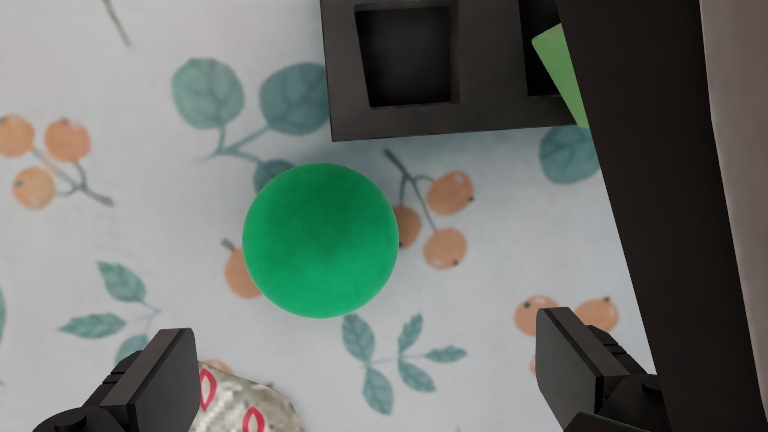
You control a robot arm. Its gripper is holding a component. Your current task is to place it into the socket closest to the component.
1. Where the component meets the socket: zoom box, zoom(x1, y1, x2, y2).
zoom(480, 0, 740, 260)
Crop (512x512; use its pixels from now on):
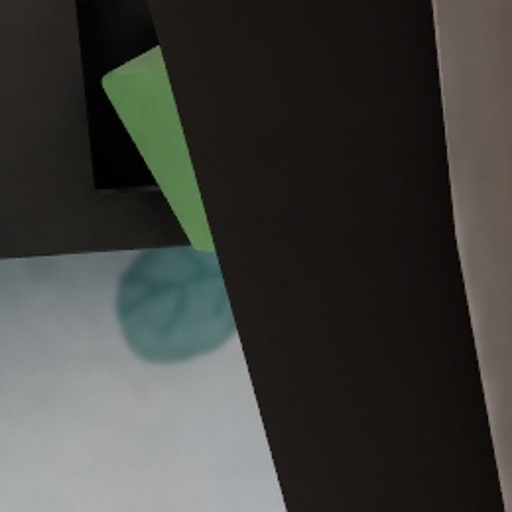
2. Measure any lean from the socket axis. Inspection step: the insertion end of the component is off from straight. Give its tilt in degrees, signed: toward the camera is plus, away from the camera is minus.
4°
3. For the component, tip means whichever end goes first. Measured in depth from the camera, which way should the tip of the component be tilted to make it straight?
Away from the camera
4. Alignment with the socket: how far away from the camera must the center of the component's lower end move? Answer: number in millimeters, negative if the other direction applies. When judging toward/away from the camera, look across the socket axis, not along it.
-6.3
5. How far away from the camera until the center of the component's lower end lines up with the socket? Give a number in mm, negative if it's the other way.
-6.3
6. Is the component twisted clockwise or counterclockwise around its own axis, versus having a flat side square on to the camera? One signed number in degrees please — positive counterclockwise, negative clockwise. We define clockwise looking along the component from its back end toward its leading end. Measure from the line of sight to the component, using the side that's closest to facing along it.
19
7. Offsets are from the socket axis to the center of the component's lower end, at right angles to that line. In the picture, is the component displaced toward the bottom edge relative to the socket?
Yes
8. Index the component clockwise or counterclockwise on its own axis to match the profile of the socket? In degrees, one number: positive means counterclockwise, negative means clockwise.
-24
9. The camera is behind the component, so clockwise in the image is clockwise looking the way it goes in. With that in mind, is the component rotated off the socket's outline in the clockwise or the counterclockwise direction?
It's rotated off in the counterclockwise direction.
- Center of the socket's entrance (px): (176, 87)
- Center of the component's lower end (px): (227, 123)
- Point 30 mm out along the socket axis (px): (240, 75)
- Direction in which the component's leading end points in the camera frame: [-0.11, -0.18, 0.98]
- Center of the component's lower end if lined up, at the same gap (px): (191, 84)
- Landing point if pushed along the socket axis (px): (210, 124)
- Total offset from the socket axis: 10.1 mm
